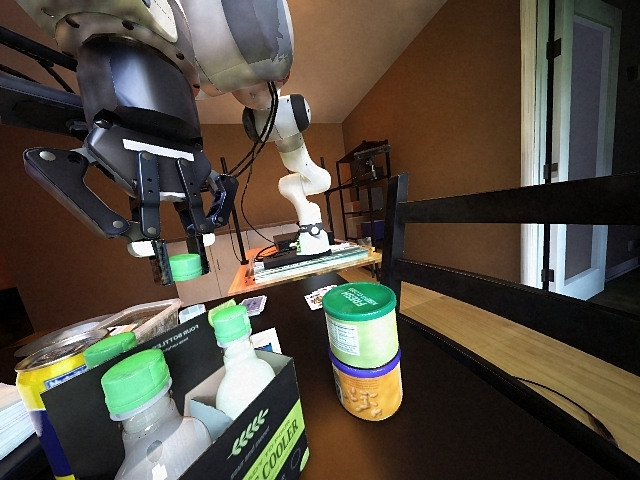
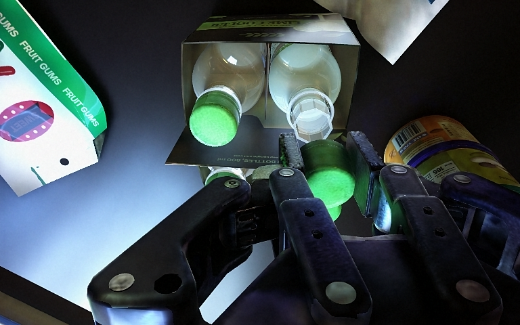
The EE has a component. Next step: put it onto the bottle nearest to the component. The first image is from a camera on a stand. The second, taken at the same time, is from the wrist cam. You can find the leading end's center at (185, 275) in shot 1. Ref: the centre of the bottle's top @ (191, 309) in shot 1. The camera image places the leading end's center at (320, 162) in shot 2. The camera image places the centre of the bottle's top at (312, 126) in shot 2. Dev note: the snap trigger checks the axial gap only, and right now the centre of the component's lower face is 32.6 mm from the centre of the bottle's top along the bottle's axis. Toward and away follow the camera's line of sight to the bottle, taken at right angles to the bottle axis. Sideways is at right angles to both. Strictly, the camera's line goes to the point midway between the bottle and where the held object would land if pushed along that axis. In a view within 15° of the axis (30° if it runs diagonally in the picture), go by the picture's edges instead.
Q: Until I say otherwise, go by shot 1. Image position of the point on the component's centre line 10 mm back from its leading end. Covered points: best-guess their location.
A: (184, 265)
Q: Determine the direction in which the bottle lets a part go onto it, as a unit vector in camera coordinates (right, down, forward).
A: [0.15, 0.98, 0.14]
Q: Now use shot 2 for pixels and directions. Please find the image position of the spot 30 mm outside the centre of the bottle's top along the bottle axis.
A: (317, 155)
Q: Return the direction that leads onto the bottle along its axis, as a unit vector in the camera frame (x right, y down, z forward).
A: [0.04, -0.51, 0.86]
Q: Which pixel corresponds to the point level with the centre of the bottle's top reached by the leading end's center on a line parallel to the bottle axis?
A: (314, 130)
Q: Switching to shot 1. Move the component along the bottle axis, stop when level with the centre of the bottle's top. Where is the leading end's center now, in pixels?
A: (194, 309)
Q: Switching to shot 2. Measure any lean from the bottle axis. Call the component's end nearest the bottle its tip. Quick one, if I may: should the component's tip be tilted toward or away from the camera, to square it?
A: Away
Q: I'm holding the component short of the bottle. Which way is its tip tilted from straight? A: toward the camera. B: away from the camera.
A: A
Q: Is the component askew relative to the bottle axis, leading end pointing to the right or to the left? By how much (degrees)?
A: left, 1 degree
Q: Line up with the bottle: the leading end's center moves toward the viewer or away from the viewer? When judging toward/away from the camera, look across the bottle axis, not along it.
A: toward
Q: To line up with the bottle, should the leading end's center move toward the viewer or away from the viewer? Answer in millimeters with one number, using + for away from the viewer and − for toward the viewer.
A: -2.1
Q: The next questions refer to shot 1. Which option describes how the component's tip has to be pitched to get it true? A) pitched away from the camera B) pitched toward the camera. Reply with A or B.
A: B
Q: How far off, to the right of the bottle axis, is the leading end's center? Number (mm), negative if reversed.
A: 1.7
